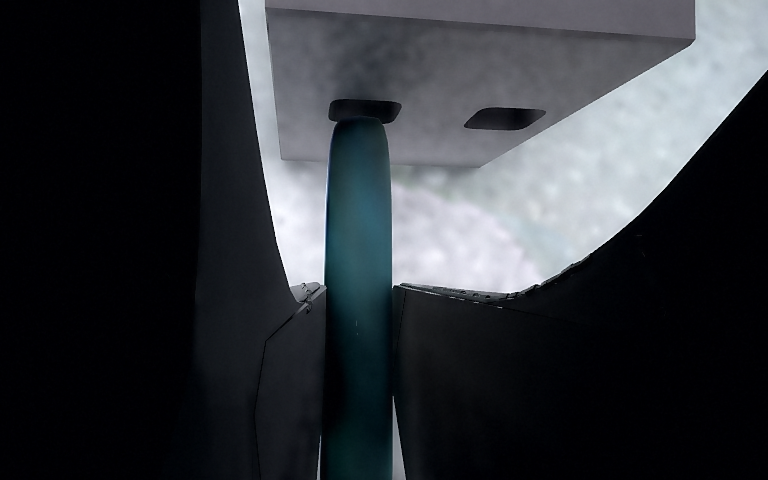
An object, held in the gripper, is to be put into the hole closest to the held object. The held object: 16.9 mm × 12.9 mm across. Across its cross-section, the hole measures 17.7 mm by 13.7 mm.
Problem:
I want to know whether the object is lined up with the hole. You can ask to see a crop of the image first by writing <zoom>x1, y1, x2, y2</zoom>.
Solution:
<zoom>160, 0, 580, 420</zoom>
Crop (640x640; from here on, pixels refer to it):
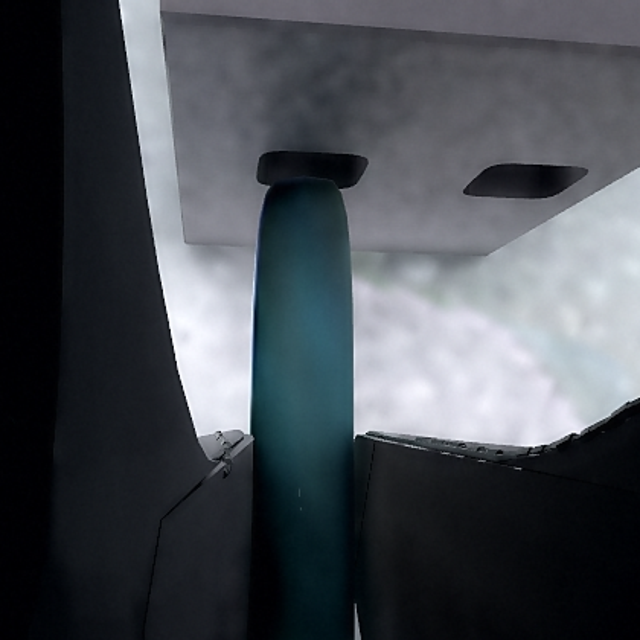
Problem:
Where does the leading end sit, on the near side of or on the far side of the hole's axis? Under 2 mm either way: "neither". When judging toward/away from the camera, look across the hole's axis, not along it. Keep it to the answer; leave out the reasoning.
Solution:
Far side
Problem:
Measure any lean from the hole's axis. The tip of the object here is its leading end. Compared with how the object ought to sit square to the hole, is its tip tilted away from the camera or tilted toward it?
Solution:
Away from the camera
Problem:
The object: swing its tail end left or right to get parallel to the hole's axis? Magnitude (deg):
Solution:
0 deg
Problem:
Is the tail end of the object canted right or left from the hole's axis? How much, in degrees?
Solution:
0 deg
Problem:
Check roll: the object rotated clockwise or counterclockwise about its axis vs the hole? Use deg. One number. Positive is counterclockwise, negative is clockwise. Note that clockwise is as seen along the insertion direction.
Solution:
7
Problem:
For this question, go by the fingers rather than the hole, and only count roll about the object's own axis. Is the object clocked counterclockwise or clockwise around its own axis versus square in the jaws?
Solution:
Counterclockwise
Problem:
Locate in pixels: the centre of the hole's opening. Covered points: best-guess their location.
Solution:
(310, 171)
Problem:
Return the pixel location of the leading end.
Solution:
(305, 187)
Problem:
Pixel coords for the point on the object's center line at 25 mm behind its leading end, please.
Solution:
(303, 367)
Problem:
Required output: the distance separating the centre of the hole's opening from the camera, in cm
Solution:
12.6 cm
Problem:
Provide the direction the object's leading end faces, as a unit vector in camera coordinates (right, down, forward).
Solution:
[0.00, -0.97, 0.23]
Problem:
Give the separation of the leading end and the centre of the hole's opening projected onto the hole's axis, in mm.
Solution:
0.6 mm
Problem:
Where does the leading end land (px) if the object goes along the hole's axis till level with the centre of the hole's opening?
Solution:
(305, 182)
